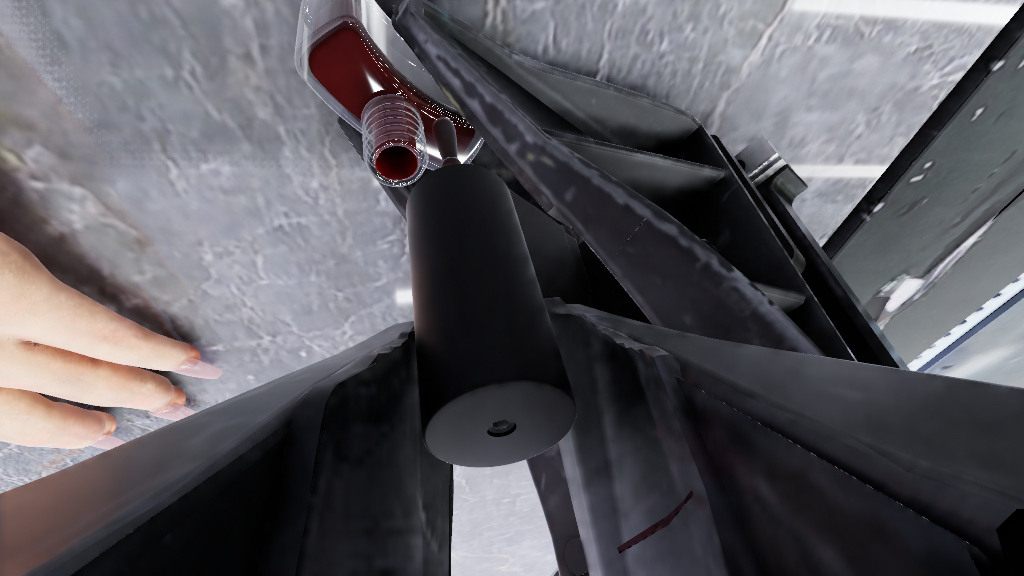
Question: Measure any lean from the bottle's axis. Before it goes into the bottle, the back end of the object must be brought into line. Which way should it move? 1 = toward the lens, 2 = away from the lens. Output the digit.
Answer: 2
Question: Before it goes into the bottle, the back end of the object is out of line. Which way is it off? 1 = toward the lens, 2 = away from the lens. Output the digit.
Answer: 1
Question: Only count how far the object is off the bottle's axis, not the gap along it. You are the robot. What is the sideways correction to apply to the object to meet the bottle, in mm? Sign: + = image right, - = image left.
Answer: -8.9 mm
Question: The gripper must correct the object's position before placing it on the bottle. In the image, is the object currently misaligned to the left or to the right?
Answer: To the right
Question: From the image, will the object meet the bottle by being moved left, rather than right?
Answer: Yes
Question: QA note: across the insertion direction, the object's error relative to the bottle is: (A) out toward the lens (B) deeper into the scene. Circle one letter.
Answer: A
